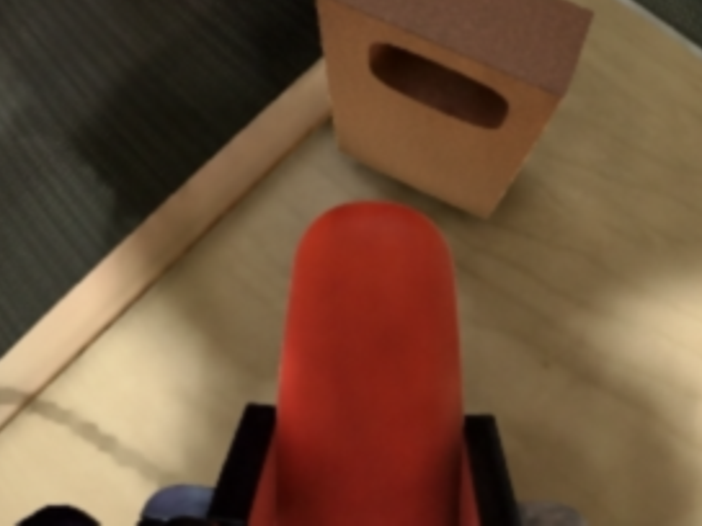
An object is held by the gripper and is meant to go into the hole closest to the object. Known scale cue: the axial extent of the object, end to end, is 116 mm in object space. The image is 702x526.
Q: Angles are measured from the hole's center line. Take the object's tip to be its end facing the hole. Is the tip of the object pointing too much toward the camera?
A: Yes

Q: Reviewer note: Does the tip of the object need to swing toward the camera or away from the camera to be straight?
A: The tip needs to swing 8° away from the camera.

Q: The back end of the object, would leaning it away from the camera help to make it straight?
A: No

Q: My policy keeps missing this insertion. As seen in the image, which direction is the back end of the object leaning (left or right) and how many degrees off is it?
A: Right, 26 degrees

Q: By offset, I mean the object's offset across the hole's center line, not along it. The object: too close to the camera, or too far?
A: Too far

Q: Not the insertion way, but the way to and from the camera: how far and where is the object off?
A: 4.6 mm too far from the camera
